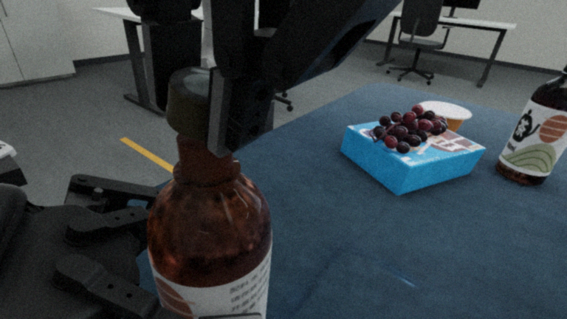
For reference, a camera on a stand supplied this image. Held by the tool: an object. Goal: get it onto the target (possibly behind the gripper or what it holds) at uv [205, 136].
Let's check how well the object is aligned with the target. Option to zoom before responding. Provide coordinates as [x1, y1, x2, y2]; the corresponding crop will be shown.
[150, 60, 260, 170]
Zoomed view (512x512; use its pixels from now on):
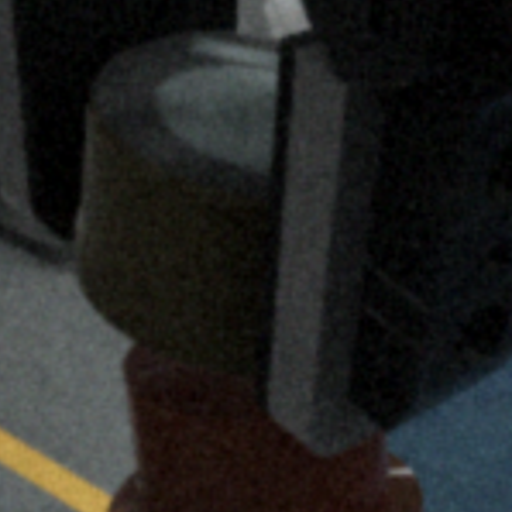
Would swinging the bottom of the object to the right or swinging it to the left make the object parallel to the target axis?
Right
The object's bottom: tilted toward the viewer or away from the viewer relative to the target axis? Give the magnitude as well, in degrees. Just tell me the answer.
12° away
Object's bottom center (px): (248, 276)
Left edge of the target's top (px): (121, 365)
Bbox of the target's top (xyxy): [122, 304, 385, 420]
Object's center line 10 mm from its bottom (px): (259, 185)
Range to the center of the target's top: 13.8 cm
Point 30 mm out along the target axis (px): (231, 48)
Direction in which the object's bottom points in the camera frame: [-0.27, 0.73, 0.62]
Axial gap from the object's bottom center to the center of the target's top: 8.5 mm
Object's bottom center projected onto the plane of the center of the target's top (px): (255, 356)
